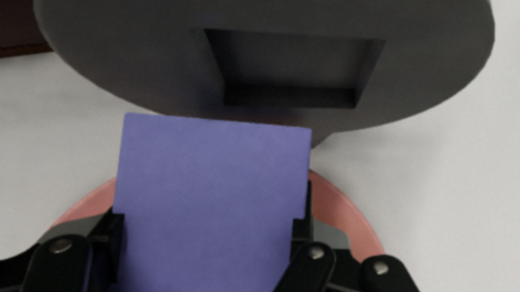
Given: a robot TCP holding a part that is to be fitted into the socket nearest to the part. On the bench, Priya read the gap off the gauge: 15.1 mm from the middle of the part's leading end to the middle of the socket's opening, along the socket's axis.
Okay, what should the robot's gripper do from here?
Tilt the part's rear end 3.6° right and 13.6° towards the camera, pivoting on its leading end. Shift the part 20.6 mm right and 18.9 mm towards the camera. Then guide it straight in.
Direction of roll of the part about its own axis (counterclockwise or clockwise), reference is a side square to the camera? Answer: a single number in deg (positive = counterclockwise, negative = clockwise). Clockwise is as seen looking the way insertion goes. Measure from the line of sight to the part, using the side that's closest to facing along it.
9.5
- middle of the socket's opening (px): (292, 78)
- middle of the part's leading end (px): (237, 128)
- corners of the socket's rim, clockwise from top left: (187, 27), (387, 39), (354, 108), (223, 106)
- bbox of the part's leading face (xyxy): [123, 111, 312, 138]
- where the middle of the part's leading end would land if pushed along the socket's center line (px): (238, 94)
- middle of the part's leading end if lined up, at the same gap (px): (292, 114)
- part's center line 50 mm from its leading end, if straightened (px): (230, 256)
